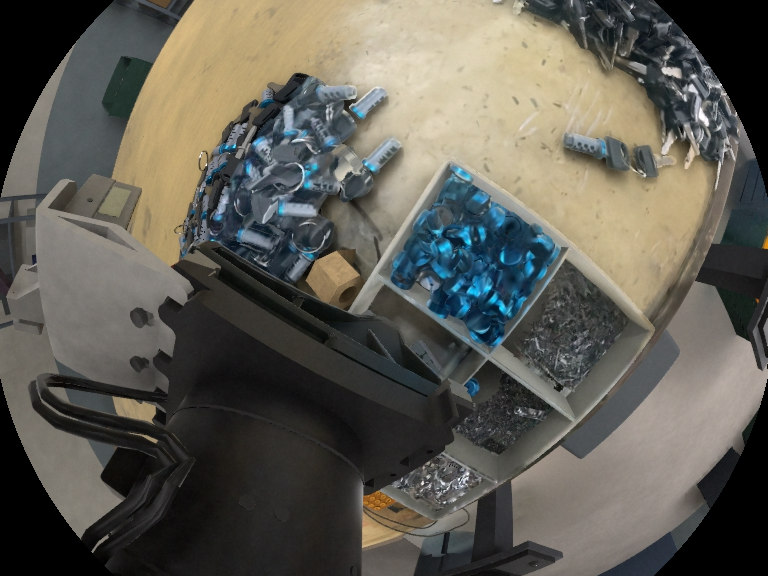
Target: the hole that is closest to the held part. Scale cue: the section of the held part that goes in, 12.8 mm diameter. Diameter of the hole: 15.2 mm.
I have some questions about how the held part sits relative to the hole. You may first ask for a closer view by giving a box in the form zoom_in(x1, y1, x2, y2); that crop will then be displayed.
zoom_in(300, 260, 400, 360)
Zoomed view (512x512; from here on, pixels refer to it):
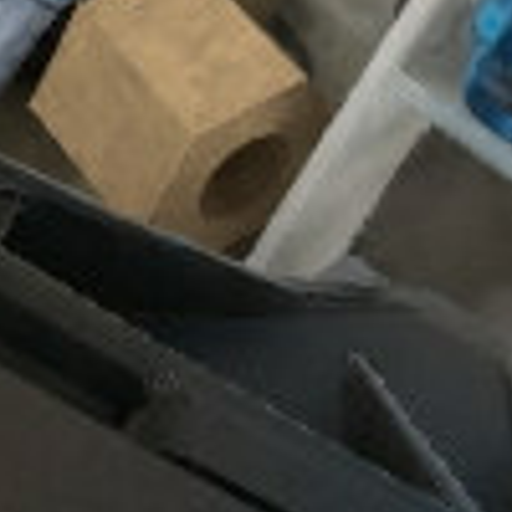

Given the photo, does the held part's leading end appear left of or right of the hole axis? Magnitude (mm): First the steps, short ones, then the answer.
Leading end at (323, 288), hole at (244, 177)
Gap along the axis ≈ 19.9 mm
Pushed straight in, it lands at (228, 181)
Its miss has a component of 14.5 px left
Scale that way ≈ 7.62 px/mm
Offset = 14.5 / 7.62 = 1.9 mm
So: left, 1.9 mm

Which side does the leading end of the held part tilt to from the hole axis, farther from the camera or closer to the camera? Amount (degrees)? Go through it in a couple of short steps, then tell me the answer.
Leading end at (323, 288)
10 mm back along its center line: (375, 345)
If it were straight, that would be at (374, 344)
The difference has a component of 0.9 px farther from the camera
At about 2.53 px/mm, that's 0.9 / 2.53 = 0.4 mm
Its rear end leans asin(0.4 / 10) = 2° that way, so its leading end points closer to the camera
So: closer, 2 degrees
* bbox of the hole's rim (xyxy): [197, 133, 289, 219]
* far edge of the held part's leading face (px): (333, 298)
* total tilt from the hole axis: 2 degrees
